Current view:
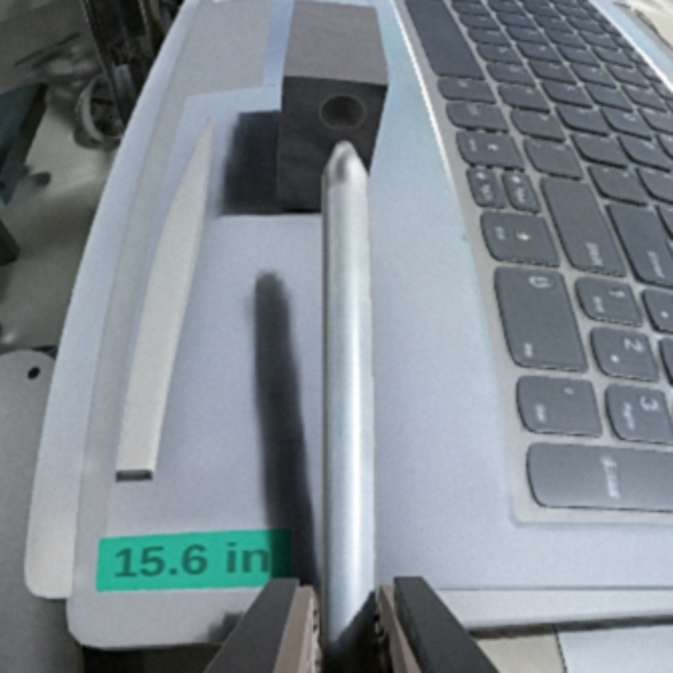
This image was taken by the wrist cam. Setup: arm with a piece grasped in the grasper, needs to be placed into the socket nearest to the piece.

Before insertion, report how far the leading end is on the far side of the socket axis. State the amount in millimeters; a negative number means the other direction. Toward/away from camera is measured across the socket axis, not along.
-4.6
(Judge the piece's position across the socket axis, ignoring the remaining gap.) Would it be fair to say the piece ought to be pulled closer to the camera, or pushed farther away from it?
pushed
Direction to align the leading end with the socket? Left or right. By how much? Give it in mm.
left, 0.1 mm
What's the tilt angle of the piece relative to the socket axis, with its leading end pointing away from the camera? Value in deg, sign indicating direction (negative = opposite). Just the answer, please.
-13
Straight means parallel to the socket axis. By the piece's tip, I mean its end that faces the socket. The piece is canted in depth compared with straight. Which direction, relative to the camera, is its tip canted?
Toward the camera
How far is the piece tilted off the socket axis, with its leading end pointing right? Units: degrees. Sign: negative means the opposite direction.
0
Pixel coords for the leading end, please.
(343, 142)
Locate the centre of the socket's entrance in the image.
(342, 112)
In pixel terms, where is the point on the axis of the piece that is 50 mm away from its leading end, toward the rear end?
(348, 391)
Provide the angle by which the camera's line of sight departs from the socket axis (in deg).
30°
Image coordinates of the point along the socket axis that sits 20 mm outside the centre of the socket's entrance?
(343, 162)
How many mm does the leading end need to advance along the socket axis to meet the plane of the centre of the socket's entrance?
19.6 mm
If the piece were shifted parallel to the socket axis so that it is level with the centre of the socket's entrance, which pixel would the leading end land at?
(342, 95)
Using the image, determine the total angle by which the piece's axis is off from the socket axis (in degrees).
13°
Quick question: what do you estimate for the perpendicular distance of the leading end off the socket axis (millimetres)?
4.6 mm
